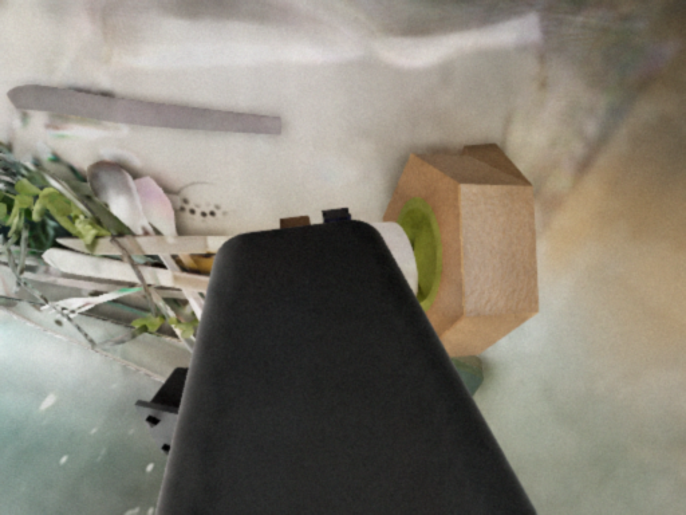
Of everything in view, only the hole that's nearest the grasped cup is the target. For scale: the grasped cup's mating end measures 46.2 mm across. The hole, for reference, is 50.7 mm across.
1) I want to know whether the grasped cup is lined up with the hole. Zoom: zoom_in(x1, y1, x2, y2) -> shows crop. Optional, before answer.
zoom_in(310, 190, 510, 390)
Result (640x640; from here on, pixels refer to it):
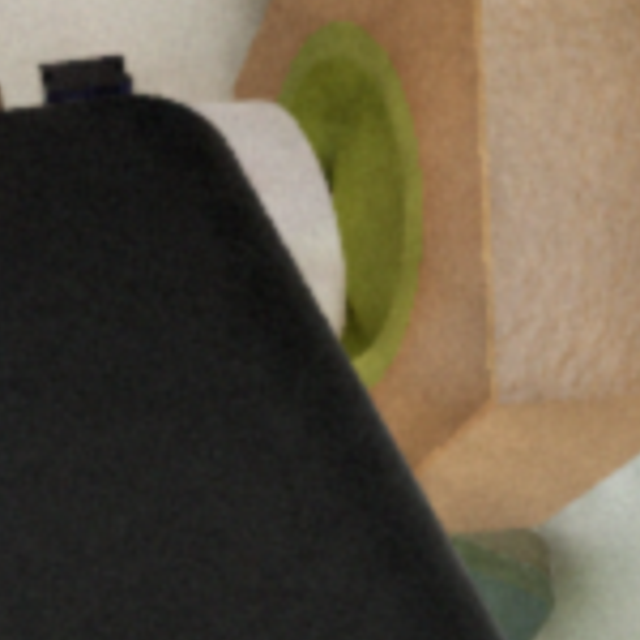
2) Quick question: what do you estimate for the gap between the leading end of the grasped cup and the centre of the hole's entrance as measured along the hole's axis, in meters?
0.009
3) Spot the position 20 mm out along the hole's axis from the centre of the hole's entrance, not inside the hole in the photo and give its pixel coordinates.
[218, 210]
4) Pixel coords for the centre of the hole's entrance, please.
[332, 208]
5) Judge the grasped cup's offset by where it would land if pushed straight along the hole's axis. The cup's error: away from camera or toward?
Toward the camera.
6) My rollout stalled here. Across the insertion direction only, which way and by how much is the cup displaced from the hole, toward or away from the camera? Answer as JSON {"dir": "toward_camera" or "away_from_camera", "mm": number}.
{"dir": "toward_camera", "mm": 3}
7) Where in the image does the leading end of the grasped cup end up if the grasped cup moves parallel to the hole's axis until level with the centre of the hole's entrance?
[340, 233]
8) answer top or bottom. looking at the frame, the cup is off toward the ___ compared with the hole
bottom
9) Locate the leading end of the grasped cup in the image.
[288, 234]
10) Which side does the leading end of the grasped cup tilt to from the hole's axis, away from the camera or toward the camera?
Toward
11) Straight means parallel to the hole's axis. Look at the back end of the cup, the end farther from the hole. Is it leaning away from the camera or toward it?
Away
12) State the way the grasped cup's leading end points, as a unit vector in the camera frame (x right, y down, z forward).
[0.96, -0.19, 0.21]
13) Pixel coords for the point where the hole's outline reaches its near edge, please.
[404, 205]
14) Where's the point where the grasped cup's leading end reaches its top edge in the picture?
[263, 99]
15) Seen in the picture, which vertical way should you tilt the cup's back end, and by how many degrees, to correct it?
Up, 10°
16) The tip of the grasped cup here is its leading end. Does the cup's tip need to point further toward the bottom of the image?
Yes
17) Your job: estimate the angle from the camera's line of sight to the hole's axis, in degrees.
66
